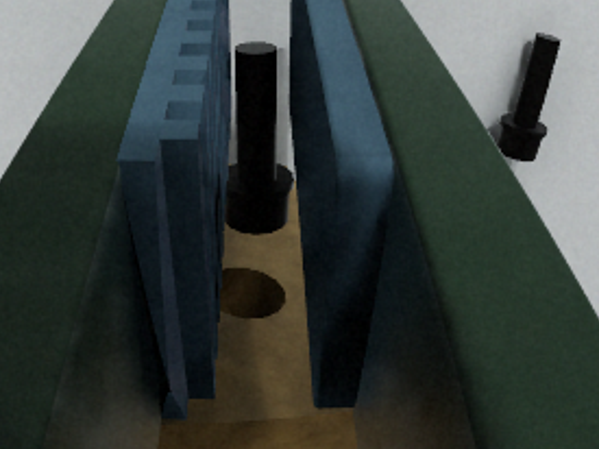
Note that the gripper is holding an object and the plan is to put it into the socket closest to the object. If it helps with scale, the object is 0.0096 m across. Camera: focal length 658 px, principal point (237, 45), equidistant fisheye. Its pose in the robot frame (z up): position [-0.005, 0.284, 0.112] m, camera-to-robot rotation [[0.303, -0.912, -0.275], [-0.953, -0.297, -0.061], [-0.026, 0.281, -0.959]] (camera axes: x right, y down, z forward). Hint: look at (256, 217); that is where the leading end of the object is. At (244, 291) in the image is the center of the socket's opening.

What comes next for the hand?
Swing the object's tail end 8.9° right, pivoting on its leading end. Shift the object 3 mm to the near side. Then slide it straight in.
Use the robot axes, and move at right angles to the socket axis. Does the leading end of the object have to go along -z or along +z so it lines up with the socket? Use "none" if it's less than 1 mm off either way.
+z
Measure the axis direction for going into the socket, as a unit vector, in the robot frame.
[-0.99, -0.16, 0.00]
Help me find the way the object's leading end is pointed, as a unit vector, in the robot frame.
[-0.95, -0.32, 0.00]
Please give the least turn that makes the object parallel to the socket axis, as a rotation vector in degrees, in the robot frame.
[0, 0, -9]
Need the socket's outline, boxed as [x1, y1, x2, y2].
[203, 267, 285, 318]
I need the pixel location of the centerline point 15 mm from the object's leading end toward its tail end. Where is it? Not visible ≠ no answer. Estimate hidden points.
(256, 111)
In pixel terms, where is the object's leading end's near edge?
(253, 234)
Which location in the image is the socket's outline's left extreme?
(203, 284)
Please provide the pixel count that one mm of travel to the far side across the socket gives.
4.4
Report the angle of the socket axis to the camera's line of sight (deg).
52.6
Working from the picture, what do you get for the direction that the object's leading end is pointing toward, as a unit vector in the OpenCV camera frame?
[0.01, 0.96, 0.28]
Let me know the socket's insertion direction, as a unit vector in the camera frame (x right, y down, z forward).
[-0.14, 0.95, 0.28]
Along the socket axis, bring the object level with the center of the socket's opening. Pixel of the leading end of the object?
(244, 280)
